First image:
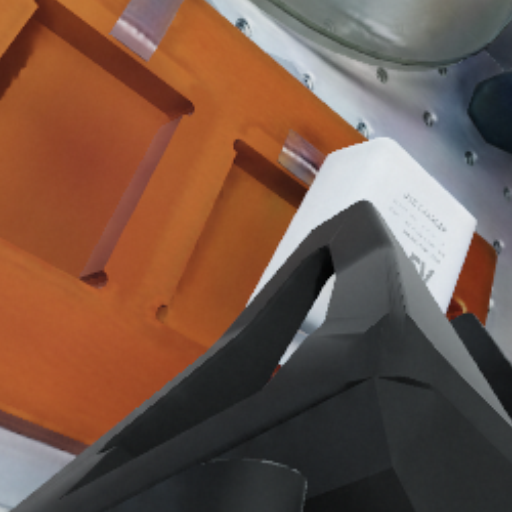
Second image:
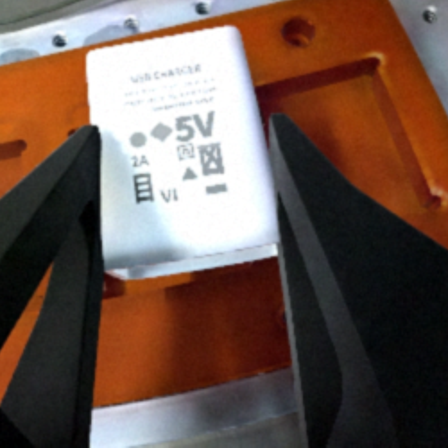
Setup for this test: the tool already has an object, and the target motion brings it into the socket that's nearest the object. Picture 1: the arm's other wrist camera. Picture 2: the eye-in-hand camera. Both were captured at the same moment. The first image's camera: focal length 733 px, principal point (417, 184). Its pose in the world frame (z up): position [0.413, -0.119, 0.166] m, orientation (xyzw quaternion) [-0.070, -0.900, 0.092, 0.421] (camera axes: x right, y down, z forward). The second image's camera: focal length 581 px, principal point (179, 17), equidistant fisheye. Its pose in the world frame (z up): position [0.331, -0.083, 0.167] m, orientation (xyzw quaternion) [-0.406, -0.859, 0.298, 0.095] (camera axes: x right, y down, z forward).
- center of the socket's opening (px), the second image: (153, 195)
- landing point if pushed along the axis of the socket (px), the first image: (292, 285)
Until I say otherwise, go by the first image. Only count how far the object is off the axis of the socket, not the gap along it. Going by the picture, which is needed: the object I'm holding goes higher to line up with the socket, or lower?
higher
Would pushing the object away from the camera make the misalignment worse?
Yes
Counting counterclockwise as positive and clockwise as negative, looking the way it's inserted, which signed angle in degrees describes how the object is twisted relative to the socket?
-4°
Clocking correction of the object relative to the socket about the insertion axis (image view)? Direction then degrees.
CCW 4 deg
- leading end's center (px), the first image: (333, 276)
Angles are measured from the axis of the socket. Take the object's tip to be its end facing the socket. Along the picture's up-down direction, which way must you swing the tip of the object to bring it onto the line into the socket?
Downward
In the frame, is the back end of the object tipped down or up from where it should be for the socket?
down
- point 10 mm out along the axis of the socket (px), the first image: (292, 255)
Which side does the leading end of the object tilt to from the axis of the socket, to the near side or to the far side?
far side
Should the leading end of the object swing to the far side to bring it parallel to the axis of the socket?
no
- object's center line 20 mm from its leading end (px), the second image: (177, 144)
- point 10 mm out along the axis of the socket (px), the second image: (147, 182)
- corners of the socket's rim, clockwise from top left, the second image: (66, 129), (206, 97), (253, 267), (93, 302)
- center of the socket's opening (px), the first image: (264, 262)
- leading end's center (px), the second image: (186, 170)
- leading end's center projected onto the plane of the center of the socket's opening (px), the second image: (190, 190)
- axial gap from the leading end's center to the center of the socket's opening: 15 mm
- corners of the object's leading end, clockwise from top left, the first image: (324, 153), (415, 233), (343, 405), (229, 330)
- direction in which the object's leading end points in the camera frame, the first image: [-0.69, 0.16, 0.70]
